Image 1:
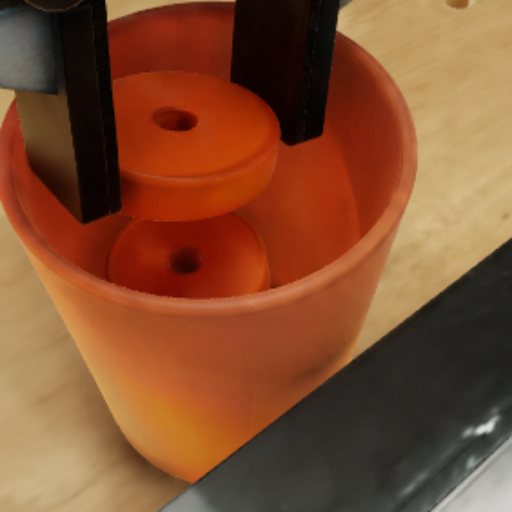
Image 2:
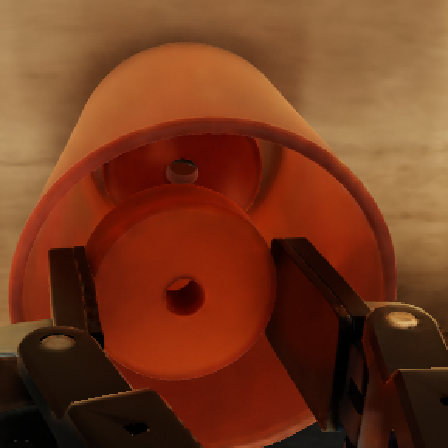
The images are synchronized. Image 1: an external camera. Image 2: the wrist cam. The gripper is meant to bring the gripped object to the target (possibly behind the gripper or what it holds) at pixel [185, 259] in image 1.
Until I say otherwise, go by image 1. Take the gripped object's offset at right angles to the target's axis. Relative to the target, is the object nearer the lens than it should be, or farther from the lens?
Nearer
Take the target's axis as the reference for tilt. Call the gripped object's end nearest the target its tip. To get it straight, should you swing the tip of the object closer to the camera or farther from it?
farther
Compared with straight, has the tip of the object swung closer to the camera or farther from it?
closer
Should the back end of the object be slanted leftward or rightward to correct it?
It should be slanted leftward.
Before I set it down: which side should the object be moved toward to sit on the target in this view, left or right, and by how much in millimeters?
Right, 0.6 millimeters
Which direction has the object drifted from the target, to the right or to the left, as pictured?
It has drifted to the left.
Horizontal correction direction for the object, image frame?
right
